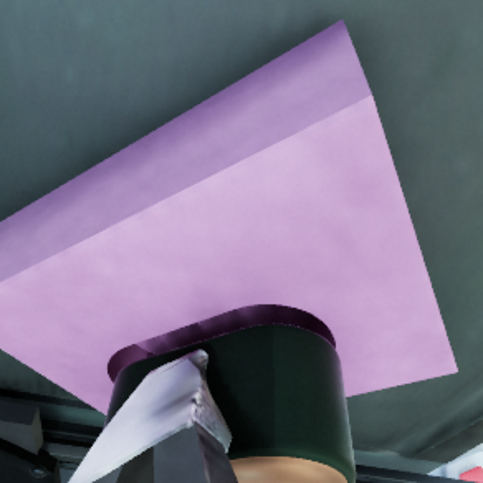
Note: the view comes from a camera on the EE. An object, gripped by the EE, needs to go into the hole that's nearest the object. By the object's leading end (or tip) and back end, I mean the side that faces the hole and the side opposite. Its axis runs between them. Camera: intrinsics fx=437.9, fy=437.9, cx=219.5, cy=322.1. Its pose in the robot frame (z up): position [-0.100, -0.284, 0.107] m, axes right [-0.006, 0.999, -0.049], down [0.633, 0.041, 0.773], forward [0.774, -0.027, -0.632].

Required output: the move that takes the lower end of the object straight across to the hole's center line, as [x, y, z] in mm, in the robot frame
[-2.2, -2.0, 0.0]
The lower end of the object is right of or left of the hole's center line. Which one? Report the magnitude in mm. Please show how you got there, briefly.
Leading end at [221, 375], hole at [215, 365]
Gap along the axis ≈ 2.2 mm
Pushed straight in, it lands at [222, 369]
Its miss has a component of 7.0 px right
Scale that way ≈ 3.4 px/mm
Offset = 7.0 / 3.4 = 2.1 mm
So: 2.1 mm right
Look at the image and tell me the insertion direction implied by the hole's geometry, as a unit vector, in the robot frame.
[0.00, 0.00, -1.00]
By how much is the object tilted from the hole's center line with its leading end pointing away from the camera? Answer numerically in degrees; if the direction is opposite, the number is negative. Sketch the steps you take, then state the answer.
Leading end at [221, 375]
10 mm back along its center line: [219, 406]
If it were straight, that would be at [220, 406]
The difference has a component of 0.1 px away from the camera
At about 1.74 px/mm, that's 0.1 / 1.74 = 0.1 mm
Its back end leans asin(0.1 / 10) = 1° that way, so its leading end points toward the camera
So: -1
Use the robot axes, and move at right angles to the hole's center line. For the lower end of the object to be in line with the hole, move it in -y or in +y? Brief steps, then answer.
Move right ≈ -2.1 mm, along [0.03, 1.00, 0.00]
Move away from the camera ≈ -2.1 mm, along [1.00, -0.03, 0.00]
y: -2.1 × 1.0 + -2.1 × -0.03 = -2.0 mm
So: -y
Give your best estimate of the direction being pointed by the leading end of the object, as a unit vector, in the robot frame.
[-0.01, 0.01, -1.00]
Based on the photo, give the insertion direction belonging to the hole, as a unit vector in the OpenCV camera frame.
[0.05, -0.77, 0.63]
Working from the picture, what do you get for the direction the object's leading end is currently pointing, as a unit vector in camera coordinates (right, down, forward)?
[0.06, -0.78, 0.63]
